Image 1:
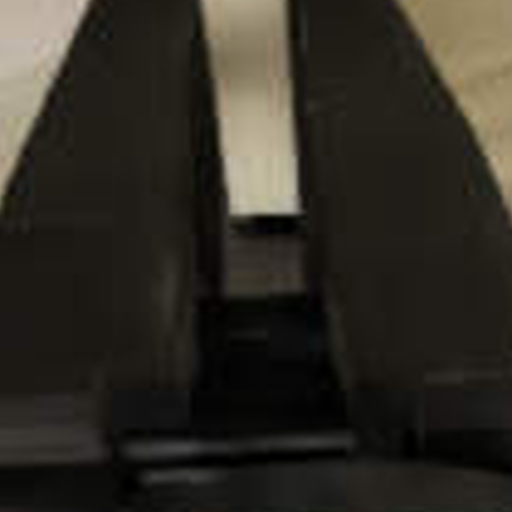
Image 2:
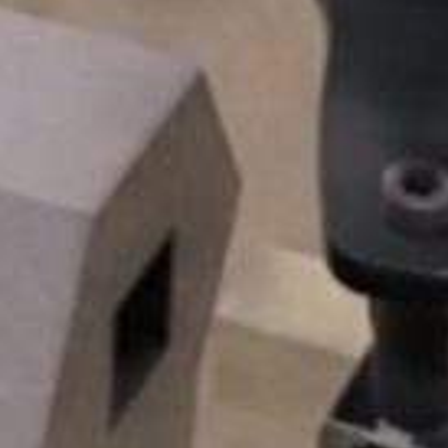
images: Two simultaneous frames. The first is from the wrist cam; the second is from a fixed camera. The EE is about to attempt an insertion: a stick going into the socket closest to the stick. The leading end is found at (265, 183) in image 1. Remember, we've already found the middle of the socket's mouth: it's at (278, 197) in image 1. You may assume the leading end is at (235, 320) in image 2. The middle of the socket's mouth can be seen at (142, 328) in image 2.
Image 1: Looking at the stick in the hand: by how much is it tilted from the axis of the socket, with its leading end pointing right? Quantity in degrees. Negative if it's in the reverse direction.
-1

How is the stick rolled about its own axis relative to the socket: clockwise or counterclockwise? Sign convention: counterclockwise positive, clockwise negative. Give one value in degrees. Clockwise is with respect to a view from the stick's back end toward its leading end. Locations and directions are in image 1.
4

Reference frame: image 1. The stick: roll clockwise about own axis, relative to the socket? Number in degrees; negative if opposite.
-4
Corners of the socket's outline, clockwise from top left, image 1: (244, 163), (315, 164), (315, 234), (238, 232)
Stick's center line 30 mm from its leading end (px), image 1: (251, 45)
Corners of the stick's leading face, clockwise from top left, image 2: (260, 239), (259, 327), (211, 401), (211, 312)

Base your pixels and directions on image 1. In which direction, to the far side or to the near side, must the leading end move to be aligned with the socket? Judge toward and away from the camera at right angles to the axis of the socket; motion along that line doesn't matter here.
Far side

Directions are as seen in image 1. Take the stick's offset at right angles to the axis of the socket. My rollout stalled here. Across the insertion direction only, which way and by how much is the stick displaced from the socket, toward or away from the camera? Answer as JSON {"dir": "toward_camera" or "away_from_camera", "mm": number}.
{"dir": "toward_camera", "mm": 3}

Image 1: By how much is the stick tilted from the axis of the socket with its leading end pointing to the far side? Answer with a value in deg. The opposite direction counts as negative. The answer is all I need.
1

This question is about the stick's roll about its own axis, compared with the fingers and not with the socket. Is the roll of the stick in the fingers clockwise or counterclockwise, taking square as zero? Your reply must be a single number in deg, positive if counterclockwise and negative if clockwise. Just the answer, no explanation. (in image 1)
-1
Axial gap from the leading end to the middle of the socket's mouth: 8 mm
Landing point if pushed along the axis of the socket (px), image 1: (270, 213)
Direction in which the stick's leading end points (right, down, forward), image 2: [-0.92, -0.28, 0.27]

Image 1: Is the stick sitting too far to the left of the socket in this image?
Yes

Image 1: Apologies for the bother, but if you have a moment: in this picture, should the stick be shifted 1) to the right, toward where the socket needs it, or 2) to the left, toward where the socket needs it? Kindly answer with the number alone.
1
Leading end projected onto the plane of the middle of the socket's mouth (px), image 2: (148, 295)
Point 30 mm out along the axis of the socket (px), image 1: (262, 68)
